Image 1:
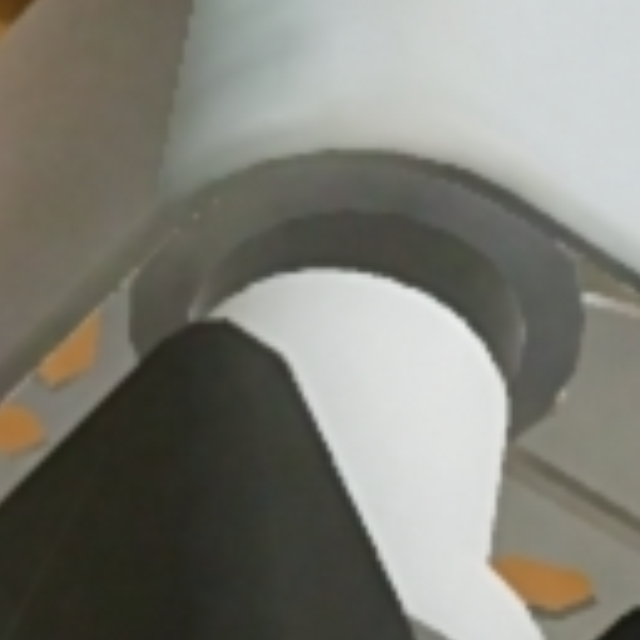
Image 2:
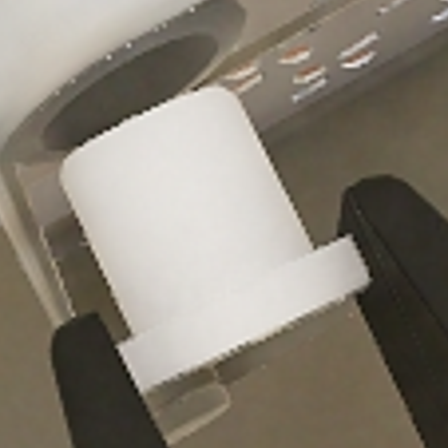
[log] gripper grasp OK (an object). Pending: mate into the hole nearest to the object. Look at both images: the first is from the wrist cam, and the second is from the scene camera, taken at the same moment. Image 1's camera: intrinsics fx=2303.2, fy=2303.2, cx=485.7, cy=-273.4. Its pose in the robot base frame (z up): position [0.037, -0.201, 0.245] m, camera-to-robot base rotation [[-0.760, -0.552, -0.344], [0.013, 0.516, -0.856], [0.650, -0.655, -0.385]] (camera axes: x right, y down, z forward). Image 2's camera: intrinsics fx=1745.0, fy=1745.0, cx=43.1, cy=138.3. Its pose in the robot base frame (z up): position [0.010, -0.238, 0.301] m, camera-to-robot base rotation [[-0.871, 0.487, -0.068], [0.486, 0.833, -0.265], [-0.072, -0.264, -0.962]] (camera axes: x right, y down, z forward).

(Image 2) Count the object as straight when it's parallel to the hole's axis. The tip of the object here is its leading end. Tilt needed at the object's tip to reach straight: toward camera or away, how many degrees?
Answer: Away, 7.0°
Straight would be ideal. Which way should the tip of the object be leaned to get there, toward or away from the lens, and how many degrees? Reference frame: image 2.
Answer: Away from the lens, 7.0°
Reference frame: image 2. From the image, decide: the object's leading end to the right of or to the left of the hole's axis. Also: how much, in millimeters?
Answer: 0 mm
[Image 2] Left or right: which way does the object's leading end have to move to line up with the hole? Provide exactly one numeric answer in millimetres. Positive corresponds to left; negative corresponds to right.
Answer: 0
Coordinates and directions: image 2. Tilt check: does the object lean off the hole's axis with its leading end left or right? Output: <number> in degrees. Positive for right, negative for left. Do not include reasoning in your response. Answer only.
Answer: +5.1
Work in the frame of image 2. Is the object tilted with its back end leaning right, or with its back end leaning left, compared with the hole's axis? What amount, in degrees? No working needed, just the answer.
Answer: 5.1° left
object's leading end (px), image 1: (350, 372)
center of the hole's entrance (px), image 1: (356, 336)
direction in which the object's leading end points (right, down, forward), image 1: [0.13, -0.56, 0.82]
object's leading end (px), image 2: (142, 126)
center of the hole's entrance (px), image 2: (129, 92)
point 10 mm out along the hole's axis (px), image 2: (205, 217)
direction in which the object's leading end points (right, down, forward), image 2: [-0.43, -0.89, 0.14]
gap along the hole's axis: 3 mm
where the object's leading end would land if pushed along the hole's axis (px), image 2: (123, 94)
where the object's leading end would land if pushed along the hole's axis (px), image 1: (352, 325)
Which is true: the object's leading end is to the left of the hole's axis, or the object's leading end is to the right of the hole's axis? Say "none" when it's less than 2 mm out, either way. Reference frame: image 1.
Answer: none
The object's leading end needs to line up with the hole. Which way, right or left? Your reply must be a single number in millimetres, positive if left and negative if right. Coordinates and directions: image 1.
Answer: 0
